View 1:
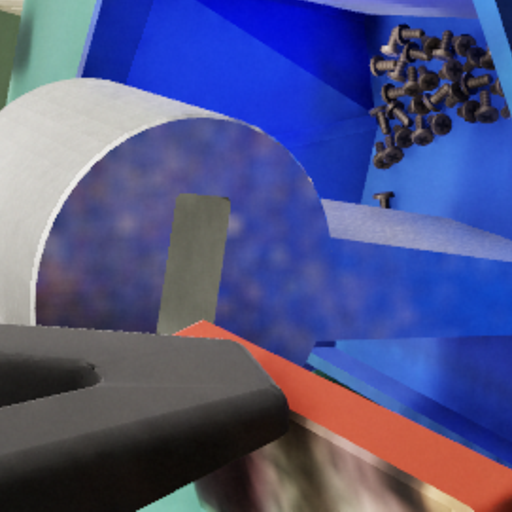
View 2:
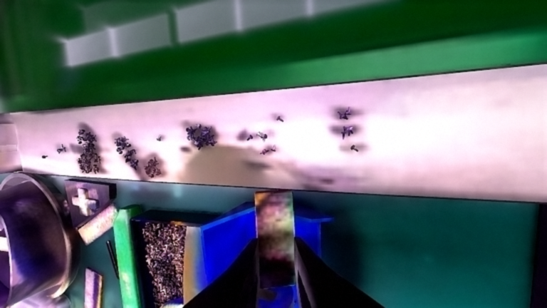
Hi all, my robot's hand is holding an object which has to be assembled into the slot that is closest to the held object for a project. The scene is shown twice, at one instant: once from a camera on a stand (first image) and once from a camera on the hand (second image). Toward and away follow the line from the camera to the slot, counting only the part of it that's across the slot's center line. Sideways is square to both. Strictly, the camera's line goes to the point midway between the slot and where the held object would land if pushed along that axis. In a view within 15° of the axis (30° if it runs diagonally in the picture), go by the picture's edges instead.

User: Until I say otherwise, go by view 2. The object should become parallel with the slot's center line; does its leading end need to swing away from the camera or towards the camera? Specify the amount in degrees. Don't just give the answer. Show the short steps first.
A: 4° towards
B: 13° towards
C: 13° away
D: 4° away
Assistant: If it were straight, the object would be seen about 53° from end-on
It's seen about 57° from end-on
Its tail end leans 57 - 53 = 4° away from the camera, so its leading end points towards the camera
Answer: D

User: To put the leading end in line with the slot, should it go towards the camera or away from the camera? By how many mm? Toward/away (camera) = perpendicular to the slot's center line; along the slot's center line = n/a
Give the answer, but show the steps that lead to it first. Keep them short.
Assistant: View 2: leading end at [277, 284], slot at [258, 292]
View 1: leading end at [200, 411], slot at [192, 283]
Let g be the gap along the axis, d the offset away from view 2's camera, and s the offset to the right in view 2
s ≈ 10.1 mm
In view 2 it looks 3.1 mm out along the axis: 0.78 g + 0.63 d - 0.03 s = 3.1
In view 1 it looks 10.7 mm across the axis (down is positive): -0.7 d + 0.71 s = 10.7
Solving: g = 8.4 mm, d = -5.0 mm
Answer: 5.0 mm away

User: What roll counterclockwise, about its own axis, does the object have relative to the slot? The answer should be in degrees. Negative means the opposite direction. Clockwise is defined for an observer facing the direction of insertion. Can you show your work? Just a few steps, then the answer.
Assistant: Across its leading end, its midline runs from [258, 286] to [295, 282]
Matched to the slot, that would run from [260, 281] to [295, 287]
So it's rolled about 24° counterclockwise
Answer: 24

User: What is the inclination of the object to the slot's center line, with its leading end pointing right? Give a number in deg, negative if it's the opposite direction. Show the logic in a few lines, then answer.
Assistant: Leading end at [277, 284]
30 mm back along its center line: [274, 225]
If it were straight, that would be at [276, 227]
The difference has a component of 1.3 px left
At about 2.03 px/mm, that's 1.3 / 2.03 = 0.6 mm
Its tail end leans asin(0.6 / 30) = 1° that way, so its leading end points right
Answer: 1

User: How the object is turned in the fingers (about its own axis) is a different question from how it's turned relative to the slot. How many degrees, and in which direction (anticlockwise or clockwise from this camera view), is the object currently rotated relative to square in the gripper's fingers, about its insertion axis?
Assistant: 6°, anticlockwise

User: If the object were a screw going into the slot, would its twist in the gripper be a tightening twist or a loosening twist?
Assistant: It would be a loosening twist of 6 degrees.
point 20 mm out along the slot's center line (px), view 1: [279, 337]
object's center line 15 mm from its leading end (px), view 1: [279, 460]
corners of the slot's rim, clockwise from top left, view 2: [243, 284], [277, 292], [273, 302], [238, 293]
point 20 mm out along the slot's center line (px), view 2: [257, 257]
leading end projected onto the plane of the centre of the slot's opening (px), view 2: [277, 299]
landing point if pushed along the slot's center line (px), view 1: [167, 384]
